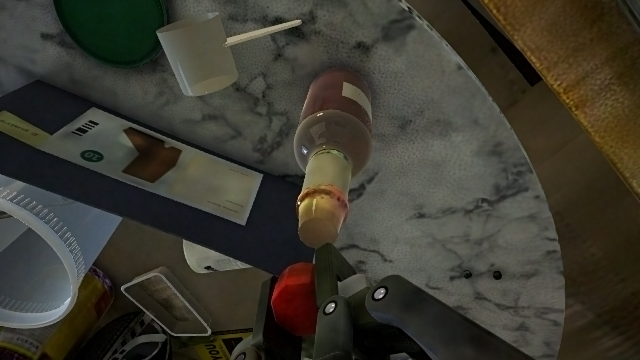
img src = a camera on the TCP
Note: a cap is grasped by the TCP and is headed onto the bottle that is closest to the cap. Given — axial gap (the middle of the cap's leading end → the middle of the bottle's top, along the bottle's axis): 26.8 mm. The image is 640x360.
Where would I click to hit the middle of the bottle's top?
(317, 233)
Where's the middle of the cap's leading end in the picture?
(306, 288)
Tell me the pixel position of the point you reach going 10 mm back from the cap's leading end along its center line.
(304, 303)
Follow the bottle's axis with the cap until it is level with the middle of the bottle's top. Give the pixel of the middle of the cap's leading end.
(313, 246)
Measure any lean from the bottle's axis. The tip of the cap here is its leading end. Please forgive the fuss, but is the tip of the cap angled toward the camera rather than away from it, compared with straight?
No
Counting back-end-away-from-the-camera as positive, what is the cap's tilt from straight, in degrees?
-12 degrees
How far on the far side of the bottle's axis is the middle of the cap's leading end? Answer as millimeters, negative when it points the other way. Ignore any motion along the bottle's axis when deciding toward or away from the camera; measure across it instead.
7.8
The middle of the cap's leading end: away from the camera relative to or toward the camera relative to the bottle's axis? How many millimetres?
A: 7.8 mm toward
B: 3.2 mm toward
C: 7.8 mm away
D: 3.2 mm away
C
